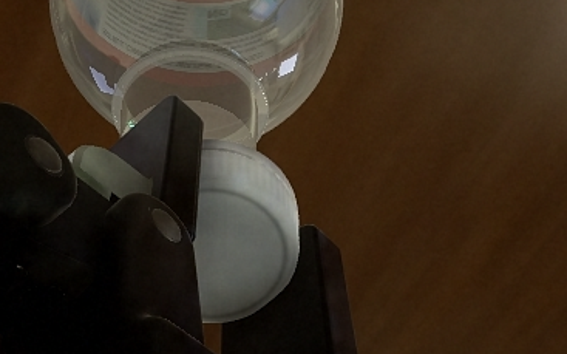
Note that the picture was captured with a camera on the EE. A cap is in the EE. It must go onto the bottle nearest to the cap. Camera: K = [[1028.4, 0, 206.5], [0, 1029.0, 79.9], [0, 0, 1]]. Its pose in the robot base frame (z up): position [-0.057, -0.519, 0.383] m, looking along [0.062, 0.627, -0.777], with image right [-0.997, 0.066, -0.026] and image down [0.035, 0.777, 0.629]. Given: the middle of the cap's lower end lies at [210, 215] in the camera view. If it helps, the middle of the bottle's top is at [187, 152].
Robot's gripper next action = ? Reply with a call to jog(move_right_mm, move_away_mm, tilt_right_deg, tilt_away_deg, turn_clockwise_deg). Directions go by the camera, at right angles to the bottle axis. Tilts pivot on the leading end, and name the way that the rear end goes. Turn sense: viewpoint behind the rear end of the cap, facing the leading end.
jog(-4.5, 1.7, 0, 15, 0)
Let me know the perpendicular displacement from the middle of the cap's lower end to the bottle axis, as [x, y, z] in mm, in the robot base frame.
[4.6, 1.2, 0.0]
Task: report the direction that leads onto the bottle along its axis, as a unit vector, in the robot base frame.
[0.00, 0.00, -1.00]
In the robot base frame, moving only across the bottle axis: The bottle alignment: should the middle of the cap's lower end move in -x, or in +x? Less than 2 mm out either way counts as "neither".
+x
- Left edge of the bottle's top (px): [118, 148]
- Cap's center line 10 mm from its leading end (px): [210, 248]
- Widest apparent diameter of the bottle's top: 138 px
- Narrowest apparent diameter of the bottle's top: 101 px
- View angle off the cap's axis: 32 degrees
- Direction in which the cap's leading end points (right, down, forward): [0.02, -0.41, 0.91]
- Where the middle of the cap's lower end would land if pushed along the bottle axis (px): [212, 146]
